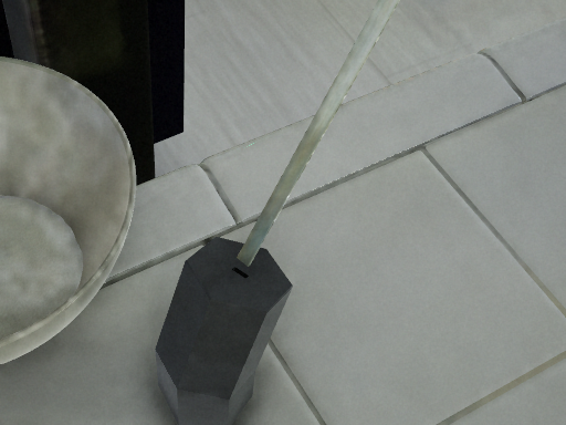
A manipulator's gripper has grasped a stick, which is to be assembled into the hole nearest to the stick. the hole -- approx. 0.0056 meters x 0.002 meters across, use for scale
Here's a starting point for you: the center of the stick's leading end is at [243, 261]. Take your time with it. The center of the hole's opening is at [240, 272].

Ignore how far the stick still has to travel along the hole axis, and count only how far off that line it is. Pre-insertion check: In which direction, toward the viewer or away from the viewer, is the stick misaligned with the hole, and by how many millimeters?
Away from the viewer, 1.8 mm

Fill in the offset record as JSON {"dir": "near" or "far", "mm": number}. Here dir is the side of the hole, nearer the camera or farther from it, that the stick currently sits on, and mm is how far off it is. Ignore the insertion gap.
{"dir": "far", "mm": 1.8}

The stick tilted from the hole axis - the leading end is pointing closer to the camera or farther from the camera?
Farther

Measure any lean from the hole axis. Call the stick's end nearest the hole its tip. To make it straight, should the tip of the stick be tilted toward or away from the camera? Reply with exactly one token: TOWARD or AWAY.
TOWARD

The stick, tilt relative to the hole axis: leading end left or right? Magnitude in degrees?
Left, 5.9 deg

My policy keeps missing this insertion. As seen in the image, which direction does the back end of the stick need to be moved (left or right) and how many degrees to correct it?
Left, 5.9 degrees
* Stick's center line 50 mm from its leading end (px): [308, 144]
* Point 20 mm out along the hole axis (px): [258, 225]
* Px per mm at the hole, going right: 3.1
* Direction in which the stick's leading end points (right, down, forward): [-0.40, 0.70, 0.59]
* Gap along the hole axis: 0.33 cm
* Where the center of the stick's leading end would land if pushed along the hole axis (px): [240, 268]
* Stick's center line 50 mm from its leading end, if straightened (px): [293, 134]
